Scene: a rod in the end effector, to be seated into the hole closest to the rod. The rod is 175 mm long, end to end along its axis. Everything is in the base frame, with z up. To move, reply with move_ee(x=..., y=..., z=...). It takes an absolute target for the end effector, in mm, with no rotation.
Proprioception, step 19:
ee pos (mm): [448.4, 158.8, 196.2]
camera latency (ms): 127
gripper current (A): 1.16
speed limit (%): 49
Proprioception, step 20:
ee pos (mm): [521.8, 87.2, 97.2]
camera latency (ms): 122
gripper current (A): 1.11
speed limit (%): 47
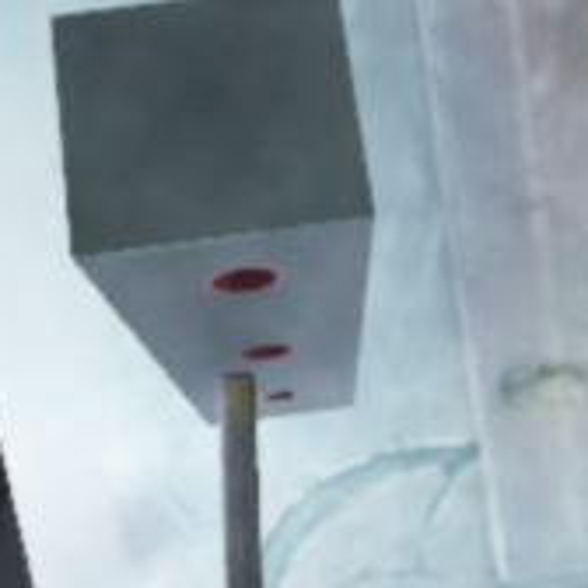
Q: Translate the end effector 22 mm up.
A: move_ee(x=521.8, y=87.2, z=119.2)

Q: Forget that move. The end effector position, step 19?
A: [448.4, 158.8, 196.2]
